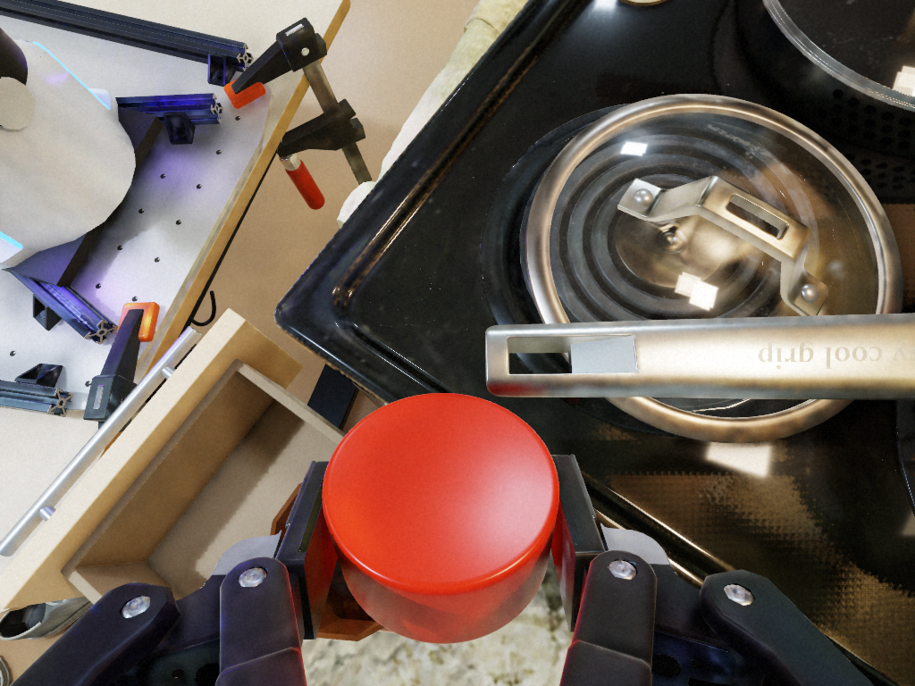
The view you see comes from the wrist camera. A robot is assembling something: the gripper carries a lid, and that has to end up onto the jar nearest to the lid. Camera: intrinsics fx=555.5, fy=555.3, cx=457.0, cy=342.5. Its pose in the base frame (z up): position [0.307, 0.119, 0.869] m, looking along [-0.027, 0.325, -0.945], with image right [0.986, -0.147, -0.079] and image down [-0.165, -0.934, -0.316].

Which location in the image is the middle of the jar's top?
(346, 549)
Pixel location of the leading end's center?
(444, 537)
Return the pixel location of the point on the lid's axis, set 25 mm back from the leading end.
(441, 485)
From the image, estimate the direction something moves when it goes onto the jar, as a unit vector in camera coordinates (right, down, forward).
[0.08, 0.32, 0.95]
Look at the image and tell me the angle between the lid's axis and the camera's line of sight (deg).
27.6°
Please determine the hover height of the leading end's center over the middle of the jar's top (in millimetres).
14.9 mm
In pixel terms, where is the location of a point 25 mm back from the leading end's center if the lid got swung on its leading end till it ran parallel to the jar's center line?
(433, 538)
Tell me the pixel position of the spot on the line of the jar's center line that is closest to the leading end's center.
(332, 550)
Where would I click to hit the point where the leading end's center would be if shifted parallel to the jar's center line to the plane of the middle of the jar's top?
(449, 536)
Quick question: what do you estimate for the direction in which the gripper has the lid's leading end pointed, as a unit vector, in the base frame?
[-0.12, -0.46, -0.88]
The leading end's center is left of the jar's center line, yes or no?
No
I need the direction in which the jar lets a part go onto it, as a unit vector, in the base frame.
[0.00, 0.00, -1.00]
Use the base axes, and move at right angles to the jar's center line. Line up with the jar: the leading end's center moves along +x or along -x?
-x
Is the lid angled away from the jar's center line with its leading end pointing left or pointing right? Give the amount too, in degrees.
Left, 3.2°
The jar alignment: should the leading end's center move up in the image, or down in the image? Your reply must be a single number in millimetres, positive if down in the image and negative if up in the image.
+3.5
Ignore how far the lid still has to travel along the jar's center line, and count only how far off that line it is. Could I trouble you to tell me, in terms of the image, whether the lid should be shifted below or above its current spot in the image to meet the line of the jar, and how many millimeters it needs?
Below, 3.5 mm
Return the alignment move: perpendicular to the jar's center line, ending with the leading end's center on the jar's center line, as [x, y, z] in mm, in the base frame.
[-30.5, 1.0, 0.0]
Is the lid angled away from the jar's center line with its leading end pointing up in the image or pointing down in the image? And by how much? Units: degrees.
Down, 28.3°
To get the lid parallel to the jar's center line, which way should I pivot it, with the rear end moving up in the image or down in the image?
Down
